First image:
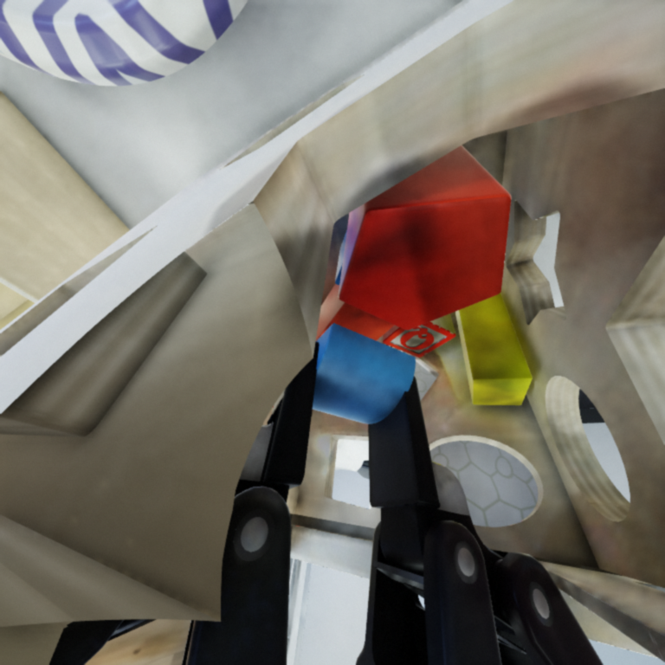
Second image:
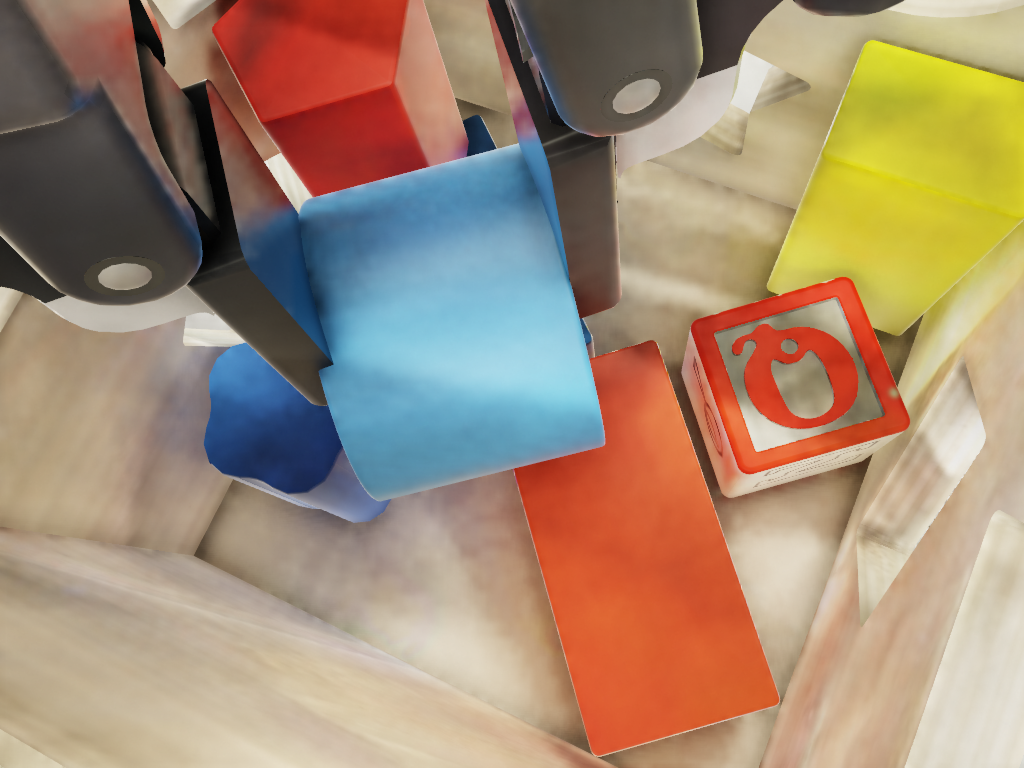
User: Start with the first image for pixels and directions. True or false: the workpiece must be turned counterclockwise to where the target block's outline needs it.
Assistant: True

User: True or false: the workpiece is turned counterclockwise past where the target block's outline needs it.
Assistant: False

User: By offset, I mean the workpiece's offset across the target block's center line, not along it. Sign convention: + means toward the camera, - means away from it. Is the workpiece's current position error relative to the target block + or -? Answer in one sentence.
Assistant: The error is +.

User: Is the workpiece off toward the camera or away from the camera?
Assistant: toward the camera

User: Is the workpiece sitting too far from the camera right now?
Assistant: No

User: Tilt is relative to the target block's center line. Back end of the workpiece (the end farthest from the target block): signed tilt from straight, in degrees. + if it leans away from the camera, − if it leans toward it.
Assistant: 4°

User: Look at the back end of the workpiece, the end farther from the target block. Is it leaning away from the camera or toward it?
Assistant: Away

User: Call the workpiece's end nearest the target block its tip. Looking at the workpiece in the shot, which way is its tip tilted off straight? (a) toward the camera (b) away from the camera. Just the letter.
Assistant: a

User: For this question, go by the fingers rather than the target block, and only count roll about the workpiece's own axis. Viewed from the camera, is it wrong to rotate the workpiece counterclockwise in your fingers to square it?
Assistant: No

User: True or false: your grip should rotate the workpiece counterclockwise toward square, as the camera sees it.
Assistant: True

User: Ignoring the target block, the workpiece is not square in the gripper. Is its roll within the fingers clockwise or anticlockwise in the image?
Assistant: Clockwise
